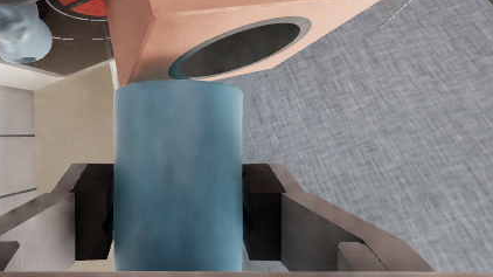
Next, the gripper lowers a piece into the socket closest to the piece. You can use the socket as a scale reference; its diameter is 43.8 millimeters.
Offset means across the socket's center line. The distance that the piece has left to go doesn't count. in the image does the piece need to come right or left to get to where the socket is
right
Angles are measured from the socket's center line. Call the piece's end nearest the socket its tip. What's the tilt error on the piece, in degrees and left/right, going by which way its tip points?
15° right
